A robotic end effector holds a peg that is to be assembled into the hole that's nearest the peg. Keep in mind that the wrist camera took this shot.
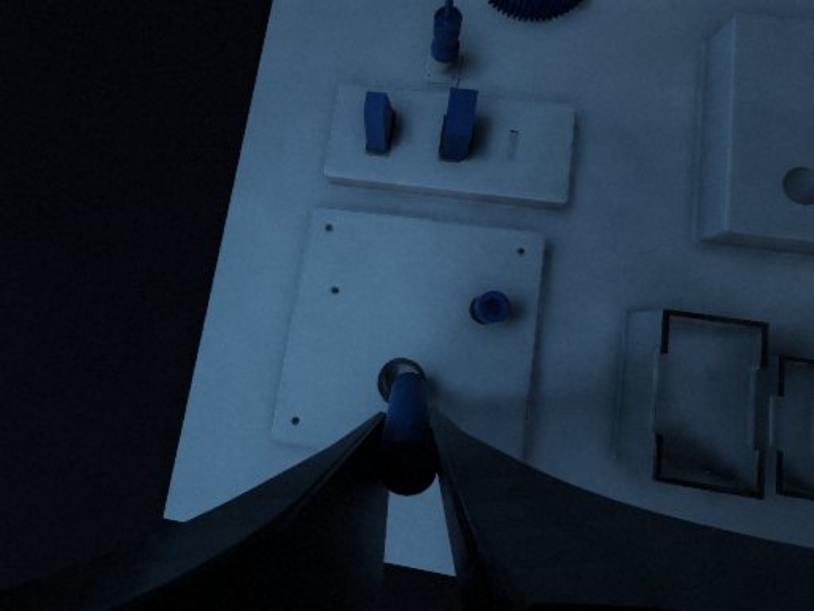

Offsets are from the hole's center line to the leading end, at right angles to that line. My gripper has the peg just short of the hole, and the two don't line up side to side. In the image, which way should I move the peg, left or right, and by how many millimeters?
Left, 3.5 mm
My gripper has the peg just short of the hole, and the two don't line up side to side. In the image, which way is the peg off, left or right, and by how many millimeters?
Right, 3.5 mm
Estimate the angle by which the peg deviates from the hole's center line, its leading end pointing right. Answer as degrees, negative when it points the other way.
-1
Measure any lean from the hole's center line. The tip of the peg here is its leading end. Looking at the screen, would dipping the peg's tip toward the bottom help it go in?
Yes
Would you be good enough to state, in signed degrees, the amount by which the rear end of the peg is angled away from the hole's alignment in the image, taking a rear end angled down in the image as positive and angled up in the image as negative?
+12°
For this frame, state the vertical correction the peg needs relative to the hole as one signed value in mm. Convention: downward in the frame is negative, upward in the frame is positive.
+2.1 mm
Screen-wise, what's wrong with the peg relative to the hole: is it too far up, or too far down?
It's too far down on the screen.
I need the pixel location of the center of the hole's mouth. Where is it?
[402, 383]
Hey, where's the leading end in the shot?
[409, 389]
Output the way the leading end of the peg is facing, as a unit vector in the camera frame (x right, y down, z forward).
[0.03, -0.11, 0.99]
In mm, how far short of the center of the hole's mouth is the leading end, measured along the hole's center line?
Unclear from nearly end-on: roughly 0 to 9 mm. A look from the side would help.
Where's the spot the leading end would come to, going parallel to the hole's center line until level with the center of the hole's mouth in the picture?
[409, 388]
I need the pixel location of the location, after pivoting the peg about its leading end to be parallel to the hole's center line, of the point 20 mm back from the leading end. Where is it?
[407, 400]
